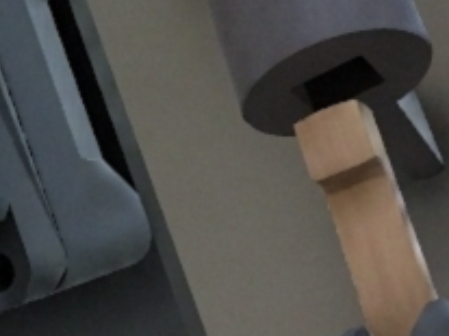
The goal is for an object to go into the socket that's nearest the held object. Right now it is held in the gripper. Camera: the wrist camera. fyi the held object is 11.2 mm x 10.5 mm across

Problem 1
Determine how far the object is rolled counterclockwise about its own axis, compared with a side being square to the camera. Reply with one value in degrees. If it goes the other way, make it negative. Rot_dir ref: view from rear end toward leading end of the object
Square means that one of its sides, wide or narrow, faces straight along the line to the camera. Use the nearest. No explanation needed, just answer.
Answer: 12
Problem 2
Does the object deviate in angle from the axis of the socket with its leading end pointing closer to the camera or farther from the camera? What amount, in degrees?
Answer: closer, 7°
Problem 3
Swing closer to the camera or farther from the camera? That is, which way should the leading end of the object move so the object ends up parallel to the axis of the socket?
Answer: farther
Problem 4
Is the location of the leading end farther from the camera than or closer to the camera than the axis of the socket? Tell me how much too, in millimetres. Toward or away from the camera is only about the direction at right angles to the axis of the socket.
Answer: closer, 4 mm
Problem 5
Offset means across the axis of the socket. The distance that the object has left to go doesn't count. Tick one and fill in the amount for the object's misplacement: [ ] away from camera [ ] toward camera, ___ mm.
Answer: Toward camera, 4 mm
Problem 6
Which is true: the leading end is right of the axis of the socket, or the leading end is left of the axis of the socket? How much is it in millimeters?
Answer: left, 3 mm
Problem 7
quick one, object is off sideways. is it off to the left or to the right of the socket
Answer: to the left
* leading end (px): (330, 111)
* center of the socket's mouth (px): (338, 85)
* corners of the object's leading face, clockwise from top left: (289, 117), (352, 90), (370, 105), (309, 130)
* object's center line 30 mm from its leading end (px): (389, 282)
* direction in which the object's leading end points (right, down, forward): [-0.28, -0.89, 0.36]
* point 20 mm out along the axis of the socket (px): (376, 188)
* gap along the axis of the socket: 6 mm
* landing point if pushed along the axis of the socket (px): (319, 81)
